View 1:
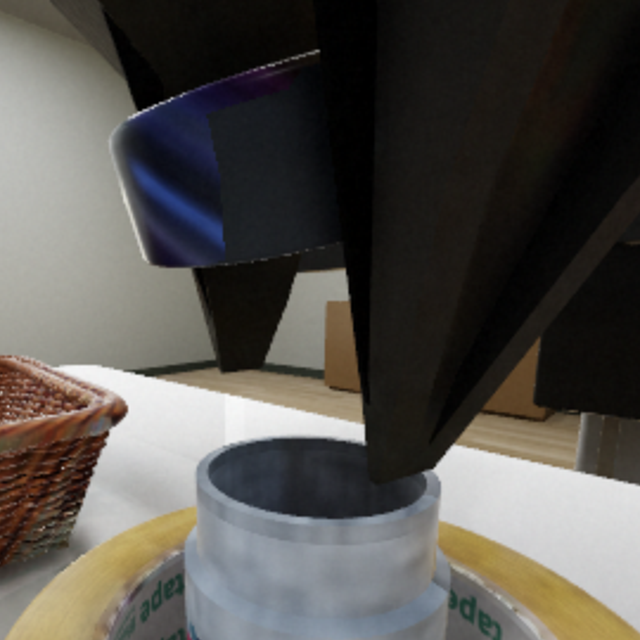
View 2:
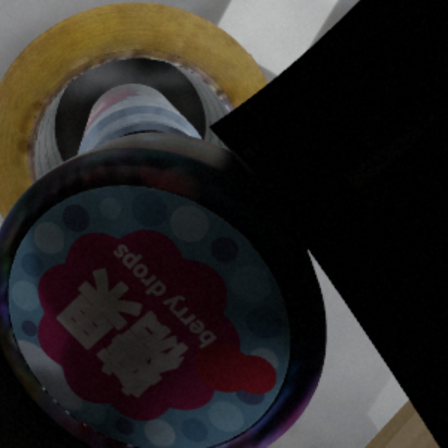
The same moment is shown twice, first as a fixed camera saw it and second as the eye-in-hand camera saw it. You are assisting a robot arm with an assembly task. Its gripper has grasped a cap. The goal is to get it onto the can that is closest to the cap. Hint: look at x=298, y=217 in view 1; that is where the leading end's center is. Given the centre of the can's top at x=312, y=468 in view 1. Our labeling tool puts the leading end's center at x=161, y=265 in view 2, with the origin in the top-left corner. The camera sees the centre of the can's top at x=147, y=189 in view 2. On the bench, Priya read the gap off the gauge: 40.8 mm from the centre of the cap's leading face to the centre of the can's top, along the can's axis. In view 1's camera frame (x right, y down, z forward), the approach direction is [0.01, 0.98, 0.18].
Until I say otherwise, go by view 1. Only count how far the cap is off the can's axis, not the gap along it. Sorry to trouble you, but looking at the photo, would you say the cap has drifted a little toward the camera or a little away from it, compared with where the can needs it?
toward
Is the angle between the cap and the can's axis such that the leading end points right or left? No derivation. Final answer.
Right
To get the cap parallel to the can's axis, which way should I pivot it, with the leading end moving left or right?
Left
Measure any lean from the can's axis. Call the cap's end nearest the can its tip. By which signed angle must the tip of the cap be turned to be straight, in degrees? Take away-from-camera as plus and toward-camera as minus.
-19°
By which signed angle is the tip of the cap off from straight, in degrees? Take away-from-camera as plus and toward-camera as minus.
+19°
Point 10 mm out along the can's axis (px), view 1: x=313, y=411
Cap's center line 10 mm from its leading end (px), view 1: x=287, y=145
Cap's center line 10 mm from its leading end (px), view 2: x=148, y=295
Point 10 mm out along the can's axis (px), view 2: x=150, y=204
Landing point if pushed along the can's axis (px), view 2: x=143, y=180
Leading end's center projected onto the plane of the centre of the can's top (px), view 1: x=295, y=469
